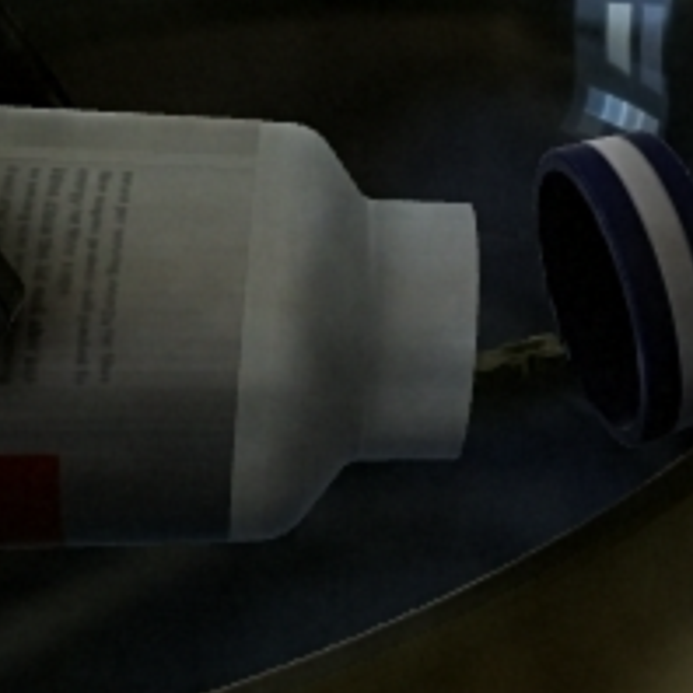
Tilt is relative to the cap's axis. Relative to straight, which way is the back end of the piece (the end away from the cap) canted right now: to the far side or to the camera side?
Far side

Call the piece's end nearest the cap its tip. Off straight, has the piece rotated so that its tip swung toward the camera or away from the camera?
Toward the camera

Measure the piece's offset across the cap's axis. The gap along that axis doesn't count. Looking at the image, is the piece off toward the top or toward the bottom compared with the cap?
It's off toward the top of the image.

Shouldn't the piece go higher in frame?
No

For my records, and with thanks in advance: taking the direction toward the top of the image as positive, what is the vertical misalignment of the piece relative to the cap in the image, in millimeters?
+1 mm

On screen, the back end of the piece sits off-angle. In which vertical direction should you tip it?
Down
